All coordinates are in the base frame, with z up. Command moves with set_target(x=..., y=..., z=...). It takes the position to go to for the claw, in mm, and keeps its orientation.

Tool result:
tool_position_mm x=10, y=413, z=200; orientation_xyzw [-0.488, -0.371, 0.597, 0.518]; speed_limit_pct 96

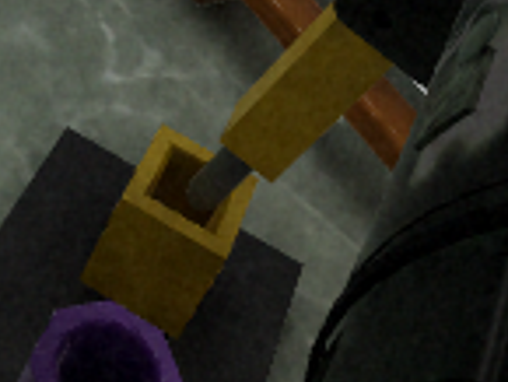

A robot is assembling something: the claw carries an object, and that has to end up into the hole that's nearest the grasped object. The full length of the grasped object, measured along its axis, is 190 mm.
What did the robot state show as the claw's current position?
x=10, y=413, z=200
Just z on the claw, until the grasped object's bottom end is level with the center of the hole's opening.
set_target(x=10, y=413, z=198)
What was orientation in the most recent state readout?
[-0.488, -0.371, 0.597, 0.518]
